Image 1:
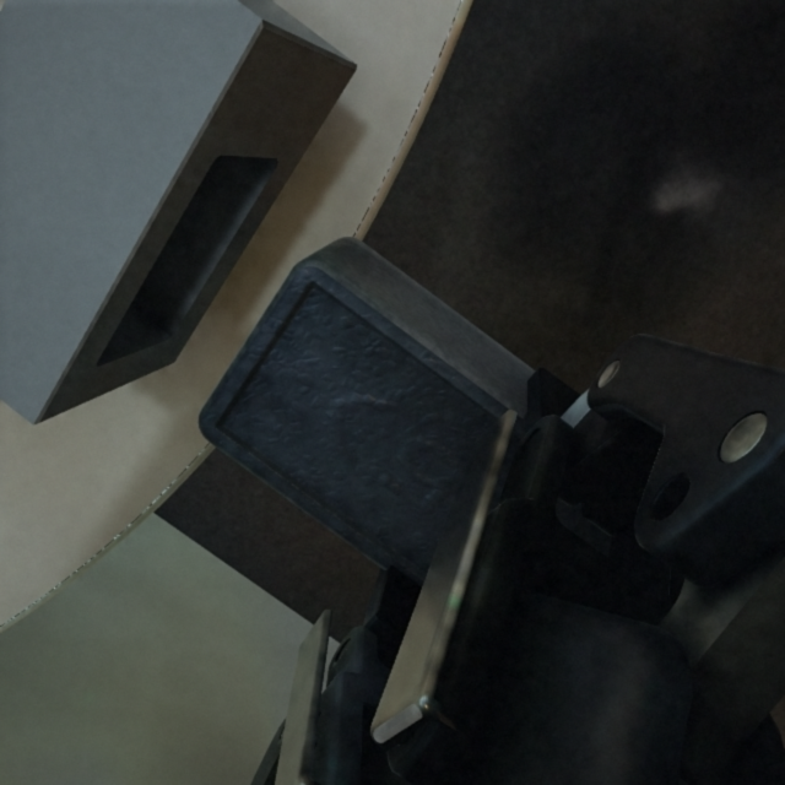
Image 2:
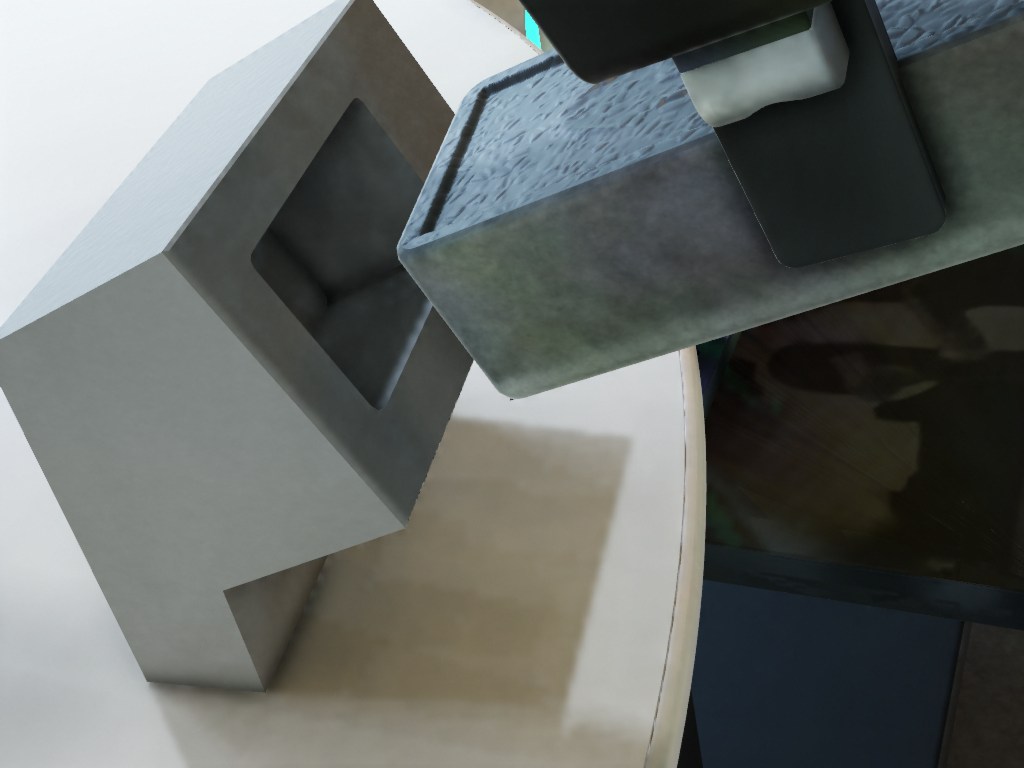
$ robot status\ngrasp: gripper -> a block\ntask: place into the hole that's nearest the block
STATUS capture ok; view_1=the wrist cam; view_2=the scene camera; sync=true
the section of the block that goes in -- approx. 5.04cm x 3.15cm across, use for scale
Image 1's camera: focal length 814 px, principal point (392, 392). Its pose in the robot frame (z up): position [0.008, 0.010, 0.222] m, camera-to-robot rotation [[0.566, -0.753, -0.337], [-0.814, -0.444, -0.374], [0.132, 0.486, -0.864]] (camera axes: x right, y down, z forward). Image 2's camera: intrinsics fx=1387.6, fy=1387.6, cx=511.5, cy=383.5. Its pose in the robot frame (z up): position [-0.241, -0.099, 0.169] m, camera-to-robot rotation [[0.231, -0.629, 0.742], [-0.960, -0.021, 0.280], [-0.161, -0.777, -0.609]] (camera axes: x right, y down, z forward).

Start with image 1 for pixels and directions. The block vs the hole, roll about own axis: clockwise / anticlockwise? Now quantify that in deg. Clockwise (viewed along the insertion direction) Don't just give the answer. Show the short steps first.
Across its leading end, its midline runs from (218, 399) to (321, 242)
Matched to the hole, that would run from (216, 401) to (323, 241)
So it's rolled about 3° anticlockwise
Answer: 3° anticlockwise

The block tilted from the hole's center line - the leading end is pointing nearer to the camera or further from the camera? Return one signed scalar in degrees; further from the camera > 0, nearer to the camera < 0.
-4

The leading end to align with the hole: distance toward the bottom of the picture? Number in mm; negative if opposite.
-1.1

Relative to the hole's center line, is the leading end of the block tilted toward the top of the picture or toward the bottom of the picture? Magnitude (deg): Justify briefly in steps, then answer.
Leading end at (267, 324)
50 mm back along its center line: (443, 455)
If it were straight, that would be at (442, 459)
The difference has a component of 4.0 px toward the top of the picture
At about 4.4 px/mm, that's 4.0 / 4.4 = 0.9 mm
Its tail end leans asin(0.9 / 50) = 1° that way, so its leading end points toward the bottom of the picture
Answer: 1° down

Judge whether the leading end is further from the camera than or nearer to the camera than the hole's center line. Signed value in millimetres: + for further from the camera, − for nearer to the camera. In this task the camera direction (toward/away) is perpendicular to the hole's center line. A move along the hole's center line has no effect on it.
6.9
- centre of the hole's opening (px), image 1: (191, 259)
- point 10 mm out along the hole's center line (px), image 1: (226, 287)
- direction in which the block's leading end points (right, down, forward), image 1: [-0.80, -0.60, -0.03]
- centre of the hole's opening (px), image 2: (368, 247)
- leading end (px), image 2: (478, 240)
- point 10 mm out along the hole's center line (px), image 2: (412, 225)
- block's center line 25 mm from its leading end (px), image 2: (611, 189)
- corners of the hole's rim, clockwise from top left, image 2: (356, 93), (464, 237), (380, 417), (246, 259)
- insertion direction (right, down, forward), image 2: [-0.80, 0.31, 0.51]
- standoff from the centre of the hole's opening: 20.8 mm
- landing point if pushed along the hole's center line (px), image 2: (382, 285)
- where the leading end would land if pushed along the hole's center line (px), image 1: (195, 269)
